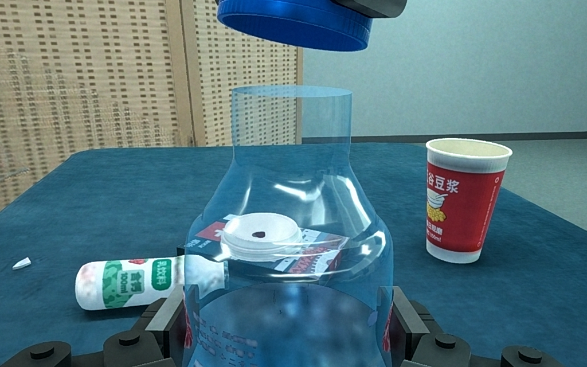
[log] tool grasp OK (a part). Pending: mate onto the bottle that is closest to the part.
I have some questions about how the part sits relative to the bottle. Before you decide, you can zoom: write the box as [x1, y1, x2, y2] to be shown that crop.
[200, 0, 430, 230]
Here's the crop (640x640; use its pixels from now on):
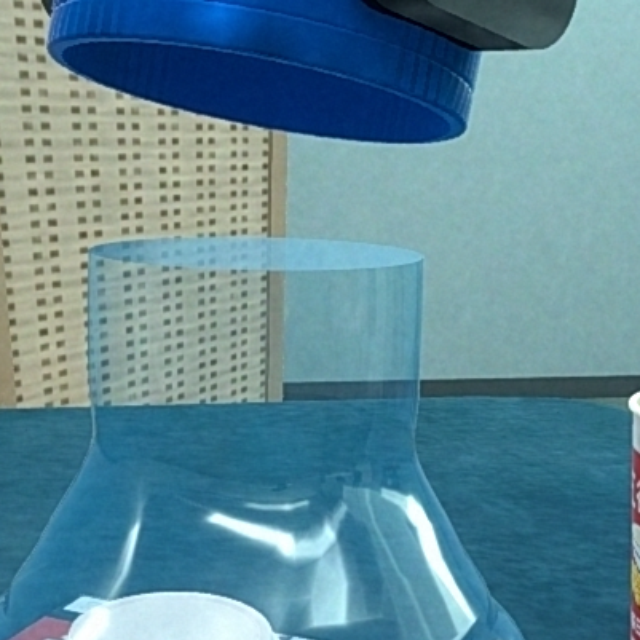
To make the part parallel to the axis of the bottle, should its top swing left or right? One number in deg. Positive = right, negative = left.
-9
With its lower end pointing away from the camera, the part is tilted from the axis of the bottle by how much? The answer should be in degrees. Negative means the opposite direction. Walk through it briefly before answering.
If it were straight, the part would be seen about 91° from end-on
It's seen about 99° from end-on
Its top leans 99 - 91 = 8° farther from the camera, so its lower end points closer to the camera
Answer: -8
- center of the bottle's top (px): x=256, y=249
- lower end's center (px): x=257, y=97
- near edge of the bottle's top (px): x=256, y=270
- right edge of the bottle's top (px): x=424, y=252
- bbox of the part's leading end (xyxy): [46, 36, 466, 144]
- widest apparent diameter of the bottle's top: 336 px
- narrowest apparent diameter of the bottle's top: 35 px
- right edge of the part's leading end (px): x=463, y=136
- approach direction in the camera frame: [-0.01, 0.95, 0.32]
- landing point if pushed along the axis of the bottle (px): x=255, y=250
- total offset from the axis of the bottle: 0.3 mm
